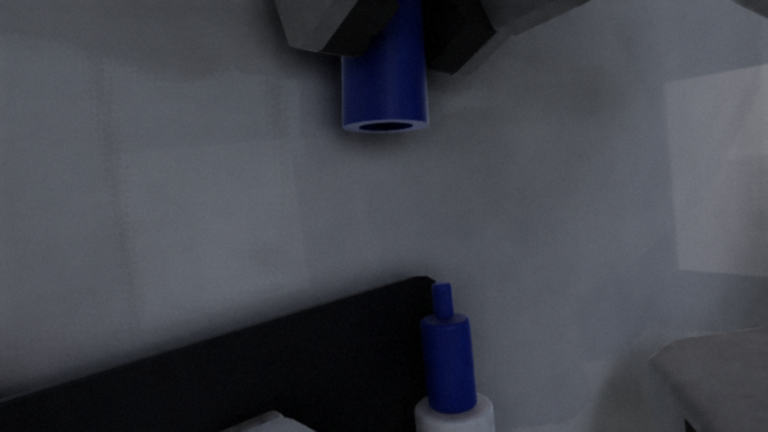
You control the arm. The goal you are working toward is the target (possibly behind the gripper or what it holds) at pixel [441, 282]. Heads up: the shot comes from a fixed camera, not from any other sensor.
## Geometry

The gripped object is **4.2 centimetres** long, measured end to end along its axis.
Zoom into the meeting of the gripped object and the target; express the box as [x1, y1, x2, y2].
[230, 0, 610, 380]
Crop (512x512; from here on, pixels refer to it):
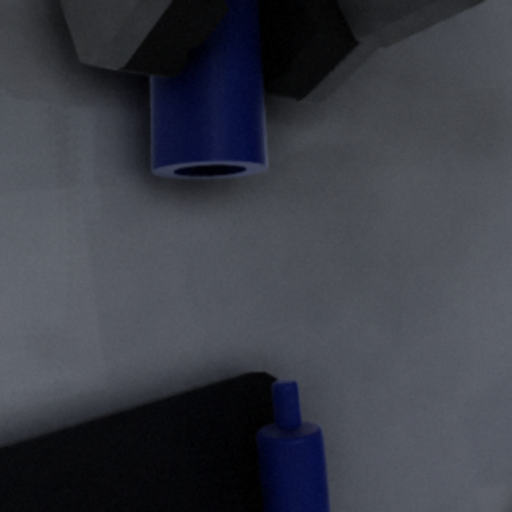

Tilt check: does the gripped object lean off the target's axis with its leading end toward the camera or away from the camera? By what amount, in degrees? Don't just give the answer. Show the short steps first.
If it were straight, the gripped object would be seen about 93° from end-on
It's seen about 99° from end-on
Its back end leans 99 - 93 = 6° away from the camera, so its leading end points toward the camera
=> Toward, 6°

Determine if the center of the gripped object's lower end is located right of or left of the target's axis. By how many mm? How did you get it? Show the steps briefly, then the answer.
Leading end at (209, 170), target at (284, 381)
Gap along the axis ≈ 35.4 mm
Pushed straight on, it lands at (236, 382)
Its miss has a component of 47.9 px left
Scale that way ≈ 6.05 px/mm
Offset = 47.9 / 6.05 = 7.9 mm
=> Left, 7.9 mm

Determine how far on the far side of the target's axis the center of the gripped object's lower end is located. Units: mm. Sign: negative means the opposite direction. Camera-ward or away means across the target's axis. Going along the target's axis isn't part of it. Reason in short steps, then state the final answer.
Leading end at (209, 170), target at (284, 381)
Gap along the axis ≈ 35.4 mm
Pushed straight on, it lands at (236, 382)
Its miss has a component of 4.1 px away from the camera
Scale that way ≈ 1.33 px/mm
Offset = 4.1 / 1.33 = 3.1 mm
=> 3.1

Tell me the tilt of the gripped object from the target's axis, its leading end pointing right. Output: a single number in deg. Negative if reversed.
-5

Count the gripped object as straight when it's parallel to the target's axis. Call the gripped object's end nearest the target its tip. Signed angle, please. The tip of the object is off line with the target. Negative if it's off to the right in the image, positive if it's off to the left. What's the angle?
5°
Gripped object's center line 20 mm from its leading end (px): (205, 48)
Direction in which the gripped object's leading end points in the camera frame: [0.04, 1.00, 0.00]
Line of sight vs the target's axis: 77°
